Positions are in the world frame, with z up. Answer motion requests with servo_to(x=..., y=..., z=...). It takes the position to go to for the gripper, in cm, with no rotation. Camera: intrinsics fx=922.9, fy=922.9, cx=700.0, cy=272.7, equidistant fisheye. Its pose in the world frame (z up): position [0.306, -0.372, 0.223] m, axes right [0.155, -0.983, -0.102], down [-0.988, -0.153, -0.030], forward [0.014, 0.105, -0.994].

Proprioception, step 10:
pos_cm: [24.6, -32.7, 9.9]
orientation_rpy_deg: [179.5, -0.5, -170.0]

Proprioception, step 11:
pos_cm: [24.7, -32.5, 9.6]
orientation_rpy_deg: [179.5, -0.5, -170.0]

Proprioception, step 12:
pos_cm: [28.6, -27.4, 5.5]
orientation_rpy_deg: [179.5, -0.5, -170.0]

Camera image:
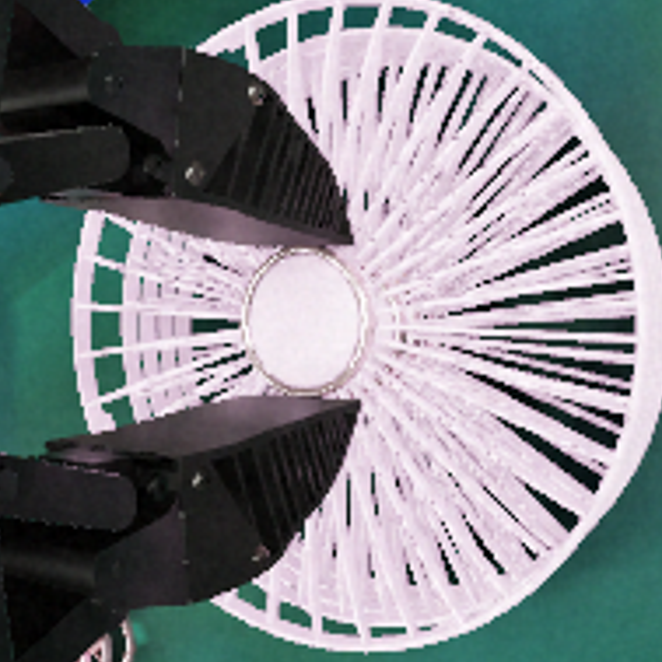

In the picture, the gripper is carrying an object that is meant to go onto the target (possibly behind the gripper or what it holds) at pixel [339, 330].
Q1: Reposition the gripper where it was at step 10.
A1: servo_to(x=24.6, y=-32.7, z=9.9)

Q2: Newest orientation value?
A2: [179.5, -0.5, -170.0]

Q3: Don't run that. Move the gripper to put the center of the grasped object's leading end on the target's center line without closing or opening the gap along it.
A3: servo_to(x=28.3, y=-27.2, z=5.5)
